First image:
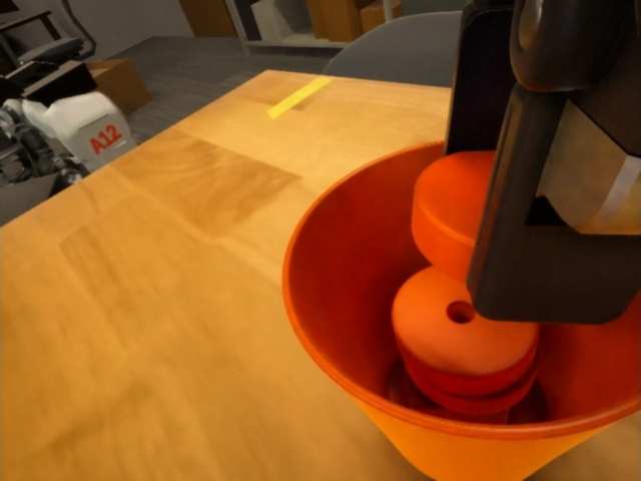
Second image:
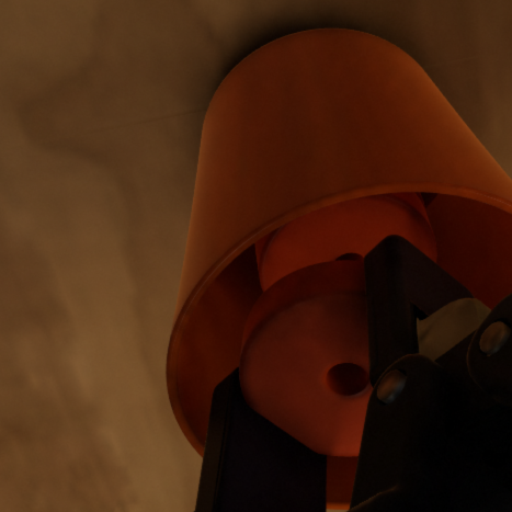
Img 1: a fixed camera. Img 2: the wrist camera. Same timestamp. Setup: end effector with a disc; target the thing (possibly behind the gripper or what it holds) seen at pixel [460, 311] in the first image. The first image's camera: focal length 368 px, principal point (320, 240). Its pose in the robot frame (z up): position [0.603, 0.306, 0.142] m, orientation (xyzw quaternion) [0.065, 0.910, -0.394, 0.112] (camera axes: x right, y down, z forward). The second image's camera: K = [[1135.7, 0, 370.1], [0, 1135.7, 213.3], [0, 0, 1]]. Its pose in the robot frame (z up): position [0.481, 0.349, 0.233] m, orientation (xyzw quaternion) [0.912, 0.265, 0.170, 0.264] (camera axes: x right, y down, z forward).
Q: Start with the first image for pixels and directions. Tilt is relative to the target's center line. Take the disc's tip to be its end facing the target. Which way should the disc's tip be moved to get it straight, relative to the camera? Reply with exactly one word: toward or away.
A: away
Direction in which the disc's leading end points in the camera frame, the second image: [-0.01, -0.52, 0.85]
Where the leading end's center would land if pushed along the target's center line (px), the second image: (324, 244)
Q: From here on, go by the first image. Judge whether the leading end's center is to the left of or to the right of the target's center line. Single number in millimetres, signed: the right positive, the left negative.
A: 8.2
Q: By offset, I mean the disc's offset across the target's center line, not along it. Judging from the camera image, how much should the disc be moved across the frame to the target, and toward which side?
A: 8.2 mm toward the left
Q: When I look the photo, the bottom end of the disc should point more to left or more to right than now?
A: right
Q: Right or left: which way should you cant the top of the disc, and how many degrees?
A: Left, 8 degrees
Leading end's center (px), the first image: (502, 231)
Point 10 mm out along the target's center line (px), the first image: (460, 288)
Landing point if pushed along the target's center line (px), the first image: (494, 313)
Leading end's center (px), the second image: (347, 343)
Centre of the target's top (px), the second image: (349, 267)
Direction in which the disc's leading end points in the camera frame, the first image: [0.09, 0.75, 0.65]
